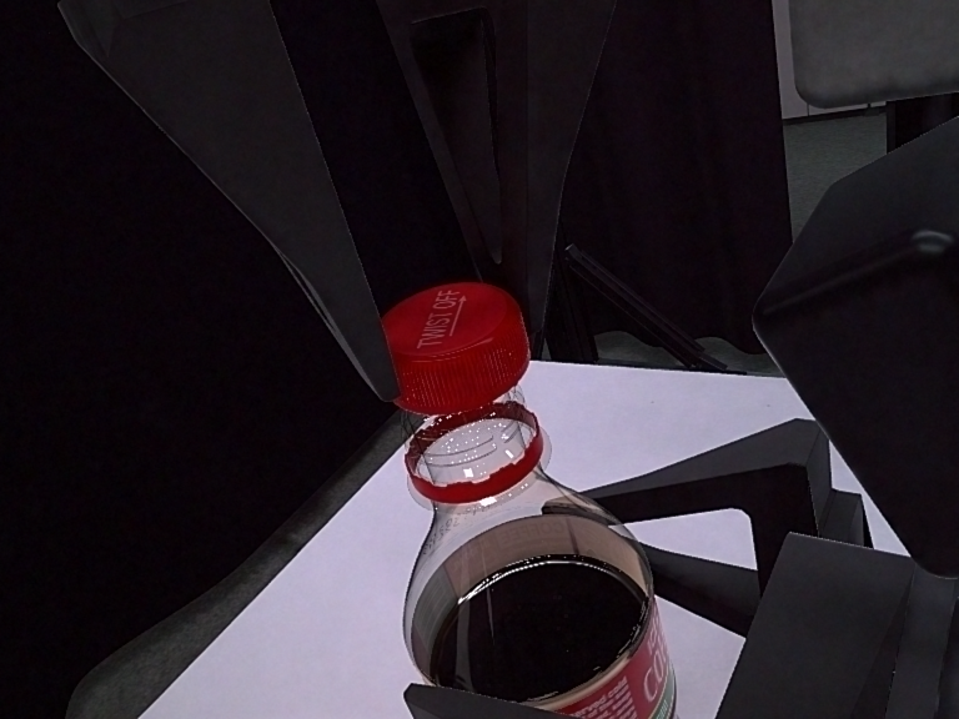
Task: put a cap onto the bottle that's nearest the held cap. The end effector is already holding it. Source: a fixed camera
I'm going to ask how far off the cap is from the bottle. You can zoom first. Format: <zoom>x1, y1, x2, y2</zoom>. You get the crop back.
<zoom>320, 250, 600, 530</zoom>
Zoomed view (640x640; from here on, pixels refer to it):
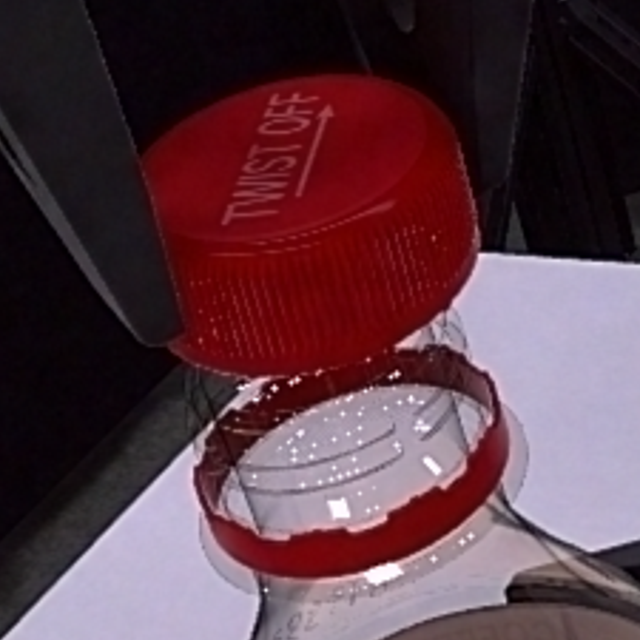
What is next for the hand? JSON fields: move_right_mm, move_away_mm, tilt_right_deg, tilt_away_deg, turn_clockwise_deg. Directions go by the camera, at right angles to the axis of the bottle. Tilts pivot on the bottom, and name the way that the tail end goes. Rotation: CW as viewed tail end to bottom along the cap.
{"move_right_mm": -2.4, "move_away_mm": 1.7, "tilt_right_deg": -3, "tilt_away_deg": 7, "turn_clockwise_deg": 0}
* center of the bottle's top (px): (310, 337)
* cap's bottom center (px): (315, 272)
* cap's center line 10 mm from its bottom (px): (288, 179)
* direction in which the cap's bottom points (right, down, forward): [0.21, 0.80, 0.56]
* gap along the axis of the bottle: 7.0 mm
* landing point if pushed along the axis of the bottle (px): (337, 337)
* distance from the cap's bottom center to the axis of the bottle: 2.9 mm
